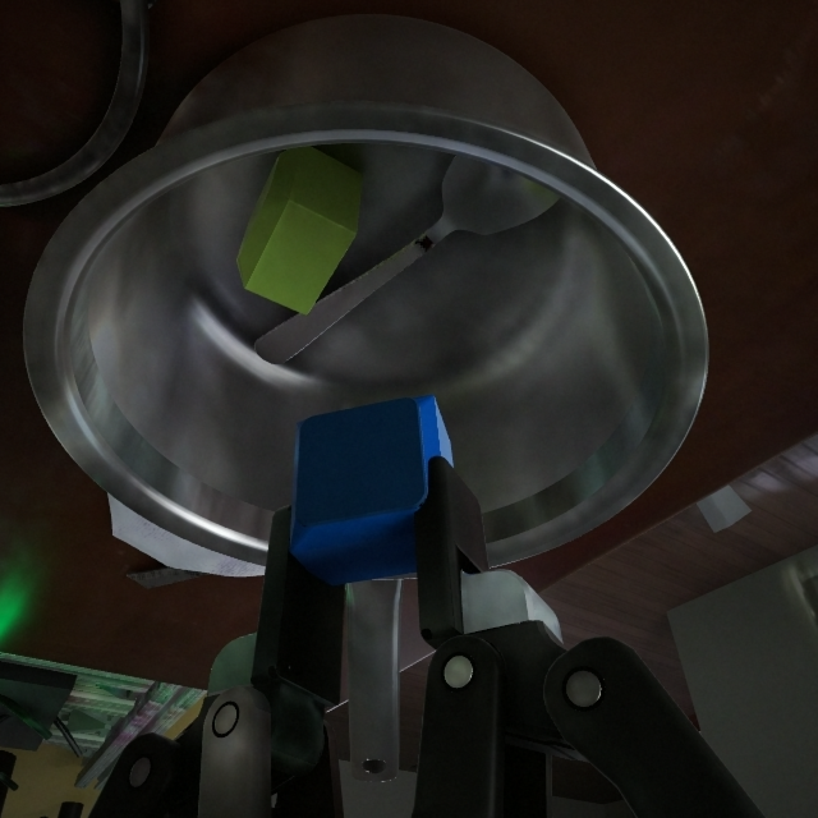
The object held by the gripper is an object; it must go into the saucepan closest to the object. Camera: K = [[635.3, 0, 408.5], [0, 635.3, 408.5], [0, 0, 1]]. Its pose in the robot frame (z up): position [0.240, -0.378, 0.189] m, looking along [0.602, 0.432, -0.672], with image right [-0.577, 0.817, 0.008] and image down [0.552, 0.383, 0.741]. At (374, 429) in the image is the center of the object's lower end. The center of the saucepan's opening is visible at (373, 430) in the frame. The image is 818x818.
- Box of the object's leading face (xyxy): [292, 388, 450, 464]
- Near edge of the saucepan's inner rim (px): (384, 143)
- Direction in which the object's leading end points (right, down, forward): [-0.06, -0.79, 0.60]
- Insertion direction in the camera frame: [-0.01, -0.74, 0.67]
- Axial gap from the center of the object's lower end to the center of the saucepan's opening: 4.4 mm
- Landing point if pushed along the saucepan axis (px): (375, 414)
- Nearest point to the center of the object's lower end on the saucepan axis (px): (372, 444)
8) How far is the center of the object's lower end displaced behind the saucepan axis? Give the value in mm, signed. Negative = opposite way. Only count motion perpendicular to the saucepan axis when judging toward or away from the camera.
-5.6
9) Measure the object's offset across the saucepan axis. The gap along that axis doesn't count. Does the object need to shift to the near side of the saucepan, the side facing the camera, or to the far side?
far
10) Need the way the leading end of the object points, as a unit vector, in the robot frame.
[-0.04, -0.09, -0.99]
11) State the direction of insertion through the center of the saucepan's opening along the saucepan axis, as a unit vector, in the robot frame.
[0.00, 0.00, -1.00]
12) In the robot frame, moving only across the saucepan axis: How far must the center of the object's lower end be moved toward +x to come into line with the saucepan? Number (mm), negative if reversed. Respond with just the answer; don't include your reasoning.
5.0
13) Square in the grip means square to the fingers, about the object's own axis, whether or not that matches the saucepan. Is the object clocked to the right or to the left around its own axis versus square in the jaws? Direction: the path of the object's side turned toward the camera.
Right
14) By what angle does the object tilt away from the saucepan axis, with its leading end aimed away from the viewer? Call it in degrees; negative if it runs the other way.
-5
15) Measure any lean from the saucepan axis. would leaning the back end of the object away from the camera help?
no
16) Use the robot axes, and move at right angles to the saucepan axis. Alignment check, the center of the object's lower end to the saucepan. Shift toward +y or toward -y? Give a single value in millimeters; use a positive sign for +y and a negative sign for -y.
2.7
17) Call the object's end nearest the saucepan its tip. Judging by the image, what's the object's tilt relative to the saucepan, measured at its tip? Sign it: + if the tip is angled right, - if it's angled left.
-3°
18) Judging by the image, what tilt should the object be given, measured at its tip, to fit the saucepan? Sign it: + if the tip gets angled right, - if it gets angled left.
3°
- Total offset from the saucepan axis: 5.6 mm
